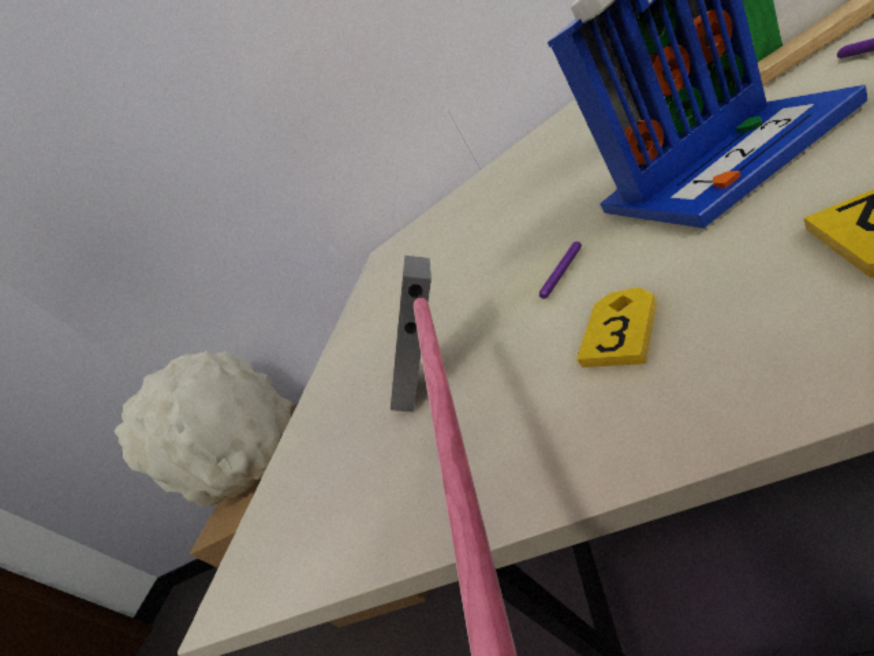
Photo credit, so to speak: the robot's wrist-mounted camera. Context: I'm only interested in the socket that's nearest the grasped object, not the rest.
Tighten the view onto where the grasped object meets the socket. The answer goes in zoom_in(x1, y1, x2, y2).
zoom_in(360, 230, 500, 370)
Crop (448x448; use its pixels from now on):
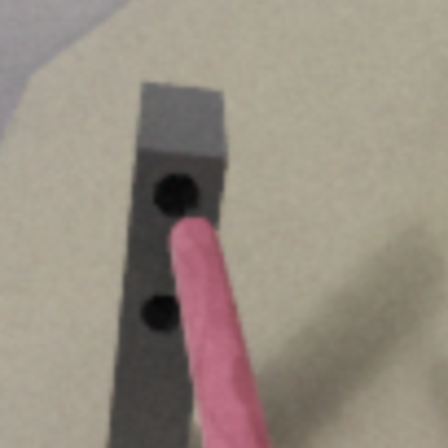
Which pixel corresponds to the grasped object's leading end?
(190, 223)
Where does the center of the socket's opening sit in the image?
(177, 195)
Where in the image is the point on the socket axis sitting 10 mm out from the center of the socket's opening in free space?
(177, 215)
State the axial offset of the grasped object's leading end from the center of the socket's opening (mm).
14.3
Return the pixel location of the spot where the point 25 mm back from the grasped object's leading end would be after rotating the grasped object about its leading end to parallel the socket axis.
(190, 282)
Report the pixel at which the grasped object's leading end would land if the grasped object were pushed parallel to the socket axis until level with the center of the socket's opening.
(190, 194)
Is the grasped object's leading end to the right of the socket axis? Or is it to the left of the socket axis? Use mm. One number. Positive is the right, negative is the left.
2.7
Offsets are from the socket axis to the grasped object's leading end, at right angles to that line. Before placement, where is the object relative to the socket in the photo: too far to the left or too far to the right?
It's too far to the right.
